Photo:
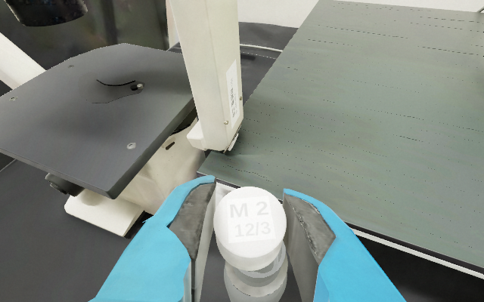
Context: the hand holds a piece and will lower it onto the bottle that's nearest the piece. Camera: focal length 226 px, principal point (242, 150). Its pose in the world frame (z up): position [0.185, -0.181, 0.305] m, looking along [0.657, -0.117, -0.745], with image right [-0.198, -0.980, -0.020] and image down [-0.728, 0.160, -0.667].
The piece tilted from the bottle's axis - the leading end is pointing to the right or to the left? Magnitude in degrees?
left, 1°
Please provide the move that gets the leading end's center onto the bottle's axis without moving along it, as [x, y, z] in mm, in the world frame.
[-7.1, -3.7, 0.0]
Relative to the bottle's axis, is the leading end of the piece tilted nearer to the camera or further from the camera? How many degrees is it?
further, 3°
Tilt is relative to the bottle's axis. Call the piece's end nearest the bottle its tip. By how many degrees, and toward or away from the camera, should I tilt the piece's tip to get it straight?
3 degrees, toward the camera.
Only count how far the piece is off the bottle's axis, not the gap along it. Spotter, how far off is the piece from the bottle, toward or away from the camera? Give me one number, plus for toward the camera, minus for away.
-5.8 mm
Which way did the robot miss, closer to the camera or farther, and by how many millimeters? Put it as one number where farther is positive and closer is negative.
+5.8 mm
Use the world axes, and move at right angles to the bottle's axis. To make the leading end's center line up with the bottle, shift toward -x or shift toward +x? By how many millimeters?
-x, 7.1 mm
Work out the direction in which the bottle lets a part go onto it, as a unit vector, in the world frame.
[0.00, 0.00, -1.00]
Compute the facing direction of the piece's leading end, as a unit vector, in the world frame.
[0.06, 0.00, -1.00]
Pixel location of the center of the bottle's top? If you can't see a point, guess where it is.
(257, 247)
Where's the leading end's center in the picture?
(249, 234)
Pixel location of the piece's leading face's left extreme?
(216, 232)
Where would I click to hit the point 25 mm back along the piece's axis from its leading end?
(249, 219)
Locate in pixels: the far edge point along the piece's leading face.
(251, 204)
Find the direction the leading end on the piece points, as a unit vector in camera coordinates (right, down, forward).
[0.01, 0.62, 0.78]
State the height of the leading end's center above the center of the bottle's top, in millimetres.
4.3 mm
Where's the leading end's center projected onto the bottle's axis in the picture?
(257, 244)
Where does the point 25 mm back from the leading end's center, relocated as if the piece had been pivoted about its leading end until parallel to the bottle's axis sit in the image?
(249, 216)
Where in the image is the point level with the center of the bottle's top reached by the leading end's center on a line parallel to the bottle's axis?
(249, 237)
